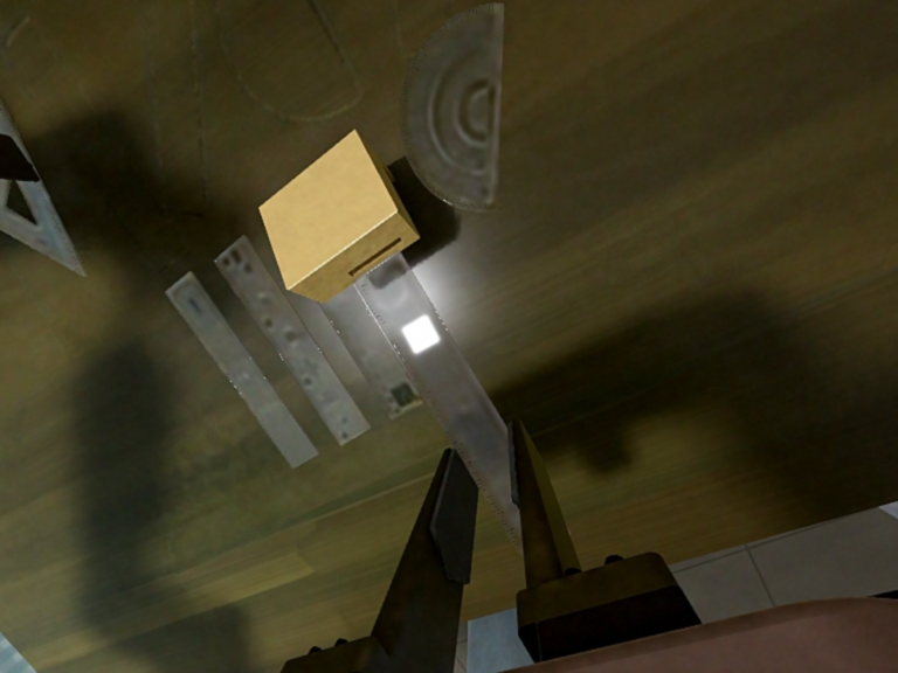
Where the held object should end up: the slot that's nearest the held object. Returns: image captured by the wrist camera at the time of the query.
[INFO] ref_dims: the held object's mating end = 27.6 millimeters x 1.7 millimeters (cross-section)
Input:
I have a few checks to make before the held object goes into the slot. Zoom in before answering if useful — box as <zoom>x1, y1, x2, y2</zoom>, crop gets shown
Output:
<zoom>280, 200, 560, 480</zoom>
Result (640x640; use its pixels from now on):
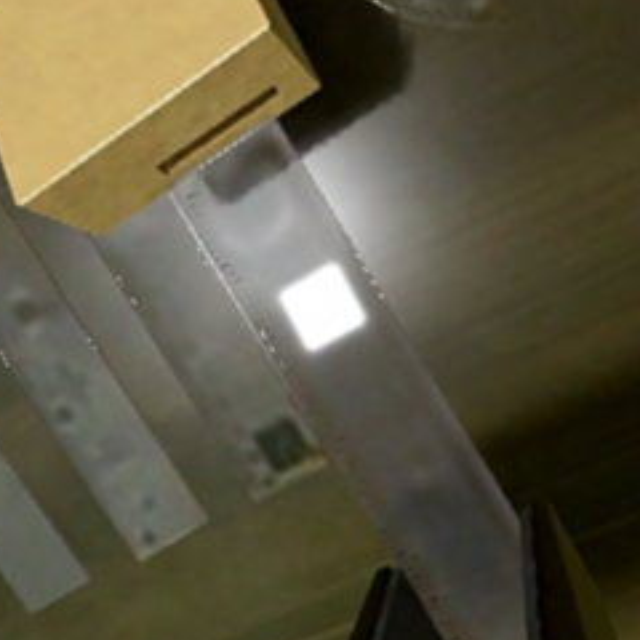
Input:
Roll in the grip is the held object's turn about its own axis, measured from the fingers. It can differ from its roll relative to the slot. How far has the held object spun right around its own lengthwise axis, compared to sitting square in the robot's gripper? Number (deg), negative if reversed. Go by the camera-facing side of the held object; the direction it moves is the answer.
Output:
1
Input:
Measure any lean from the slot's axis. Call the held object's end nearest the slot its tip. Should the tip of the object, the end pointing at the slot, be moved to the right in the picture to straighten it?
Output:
Yes
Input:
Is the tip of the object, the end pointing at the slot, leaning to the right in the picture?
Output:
No
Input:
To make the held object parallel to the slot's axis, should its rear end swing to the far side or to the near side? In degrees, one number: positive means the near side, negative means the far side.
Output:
19
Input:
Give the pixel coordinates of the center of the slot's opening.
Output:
(219, 132)
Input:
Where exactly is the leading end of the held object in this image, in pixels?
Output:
(218, 149)
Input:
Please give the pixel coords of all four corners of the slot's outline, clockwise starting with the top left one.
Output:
(154, 168), (273, 85), (284, 96), (168, 176)
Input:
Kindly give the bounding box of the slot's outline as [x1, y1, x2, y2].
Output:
[154, 85, 284, 176]
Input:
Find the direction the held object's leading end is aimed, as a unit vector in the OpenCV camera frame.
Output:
[-0.52, -0.86, -0.04]
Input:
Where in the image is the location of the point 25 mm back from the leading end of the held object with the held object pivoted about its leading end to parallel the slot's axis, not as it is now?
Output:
(264, 249)
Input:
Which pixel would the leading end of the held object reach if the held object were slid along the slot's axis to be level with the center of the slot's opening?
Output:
(212, 136)
